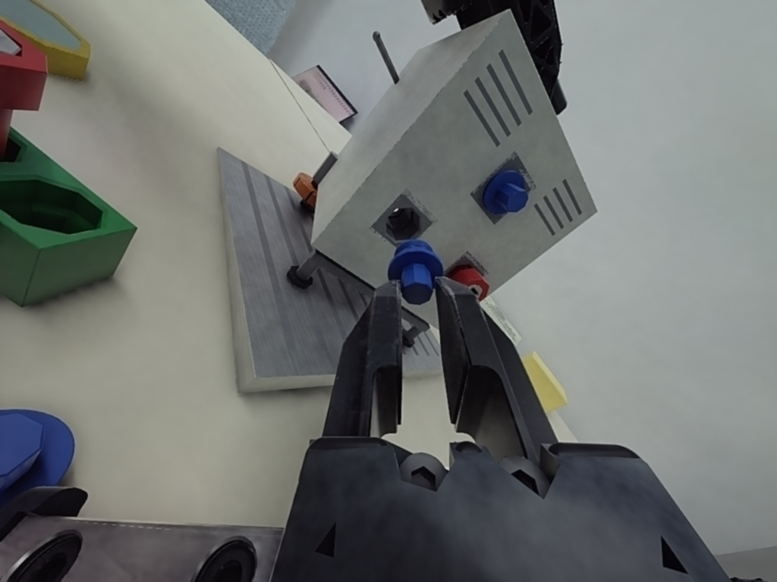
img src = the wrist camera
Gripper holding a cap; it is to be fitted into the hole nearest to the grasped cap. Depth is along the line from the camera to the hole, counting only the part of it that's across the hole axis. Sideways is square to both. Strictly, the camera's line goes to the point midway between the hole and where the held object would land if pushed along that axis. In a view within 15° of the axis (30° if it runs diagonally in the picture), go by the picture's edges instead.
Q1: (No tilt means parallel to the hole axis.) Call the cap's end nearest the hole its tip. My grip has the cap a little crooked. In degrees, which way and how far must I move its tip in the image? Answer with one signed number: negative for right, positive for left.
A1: 11°

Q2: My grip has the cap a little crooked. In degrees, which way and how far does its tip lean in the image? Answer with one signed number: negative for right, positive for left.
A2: -11°

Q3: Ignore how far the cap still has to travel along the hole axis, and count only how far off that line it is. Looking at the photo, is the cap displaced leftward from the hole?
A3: Yes

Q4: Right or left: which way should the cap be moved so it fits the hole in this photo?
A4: right
